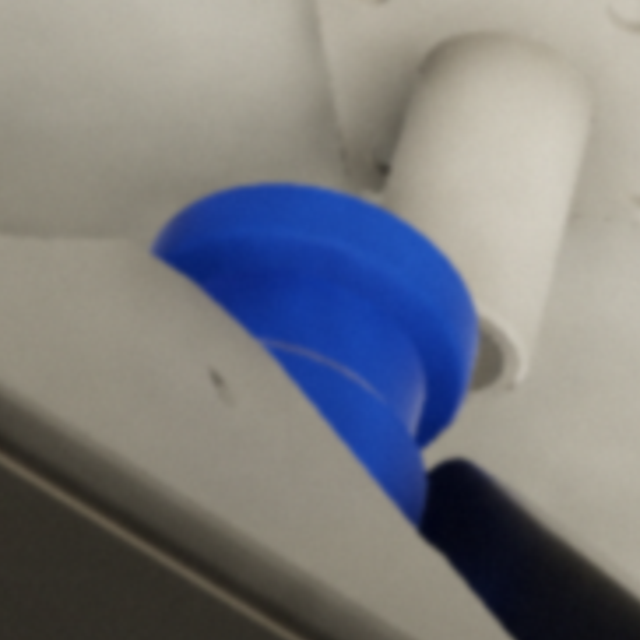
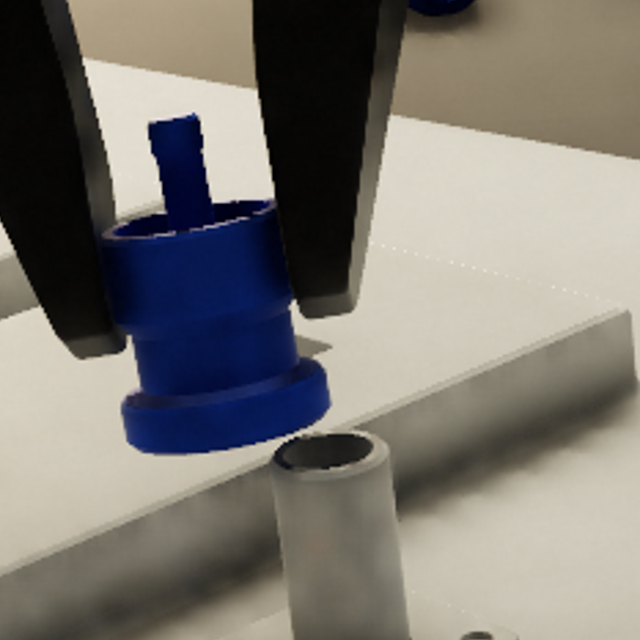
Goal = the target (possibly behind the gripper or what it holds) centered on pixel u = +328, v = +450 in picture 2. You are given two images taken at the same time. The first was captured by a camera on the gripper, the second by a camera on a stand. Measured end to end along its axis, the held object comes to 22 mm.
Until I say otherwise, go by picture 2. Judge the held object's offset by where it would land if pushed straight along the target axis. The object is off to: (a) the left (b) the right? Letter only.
a
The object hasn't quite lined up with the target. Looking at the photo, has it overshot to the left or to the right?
It has overshot to the left.
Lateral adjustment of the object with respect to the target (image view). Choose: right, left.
Right
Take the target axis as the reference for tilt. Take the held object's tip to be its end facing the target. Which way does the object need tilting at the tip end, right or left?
Left
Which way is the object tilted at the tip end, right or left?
Right
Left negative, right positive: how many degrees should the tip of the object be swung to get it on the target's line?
-3°
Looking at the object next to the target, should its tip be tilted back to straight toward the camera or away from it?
Its tip should be tilted back away from the camera.
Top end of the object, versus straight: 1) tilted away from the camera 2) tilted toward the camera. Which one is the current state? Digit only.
1
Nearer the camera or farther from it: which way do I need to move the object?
Nearer the camera.
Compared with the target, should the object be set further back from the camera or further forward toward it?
Further forward
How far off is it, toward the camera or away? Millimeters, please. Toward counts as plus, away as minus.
-2 mm
